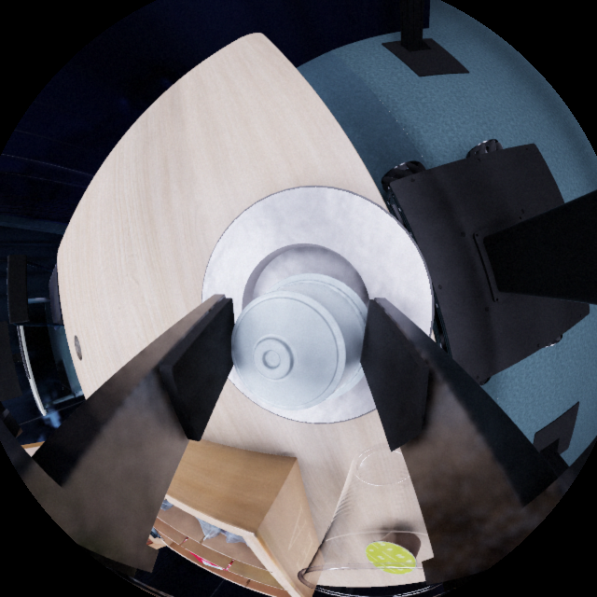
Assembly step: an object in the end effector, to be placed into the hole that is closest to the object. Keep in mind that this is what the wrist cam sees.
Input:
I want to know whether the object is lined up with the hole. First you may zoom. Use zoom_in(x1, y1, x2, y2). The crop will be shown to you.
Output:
zoom_in(170, 140, 460, 430)
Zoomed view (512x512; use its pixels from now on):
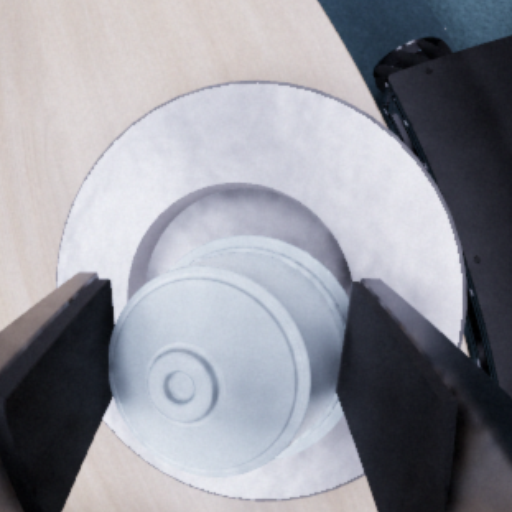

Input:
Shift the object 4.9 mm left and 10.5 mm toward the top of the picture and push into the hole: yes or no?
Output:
No. Swing the object's rear end 5.2 degrees toward the bottom of the picture, pivoting on its leading end. Then make that move, and slide it straight in.

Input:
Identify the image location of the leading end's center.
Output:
(244, 351)

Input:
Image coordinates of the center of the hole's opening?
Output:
(231, 304)

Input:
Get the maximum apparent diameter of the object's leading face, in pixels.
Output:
225

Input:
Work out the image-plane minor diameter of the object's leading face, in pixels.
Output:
215

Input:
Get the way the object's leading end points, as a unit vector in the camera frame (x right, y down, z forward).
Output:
[0.32, 0.01, 0.95]

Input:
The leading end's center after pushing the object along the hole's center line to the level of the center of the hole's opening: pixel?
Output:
(250, 347)

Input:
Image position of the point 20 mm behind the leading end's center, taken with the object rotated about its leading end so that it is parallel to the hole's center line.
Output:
(216, 377)
